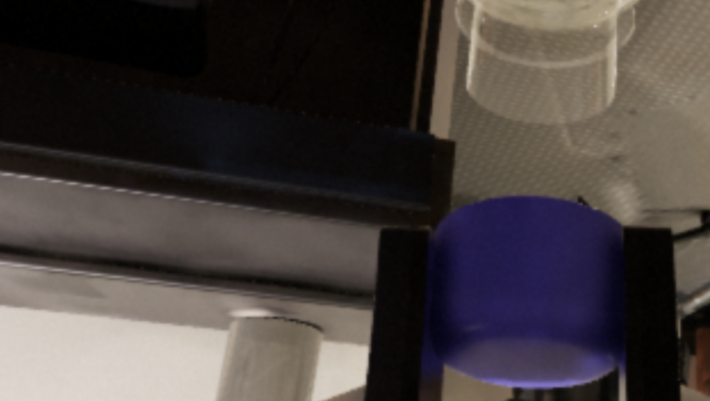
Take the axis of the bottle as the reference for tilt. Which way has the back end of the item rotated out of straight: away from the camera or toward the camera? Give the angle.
Toward the camera, 7°
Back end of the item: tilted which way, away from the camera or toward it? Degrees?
Toward the camera, 7°
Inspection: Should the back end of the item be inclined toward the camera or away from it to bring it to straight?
The back end should be inclined 7° away from the camera.
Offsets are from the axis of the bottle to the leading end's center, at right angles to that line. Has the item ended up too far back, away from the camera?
No
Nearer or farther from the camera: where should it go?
farther
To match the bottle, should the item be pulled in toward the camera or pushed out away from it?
Pushed out
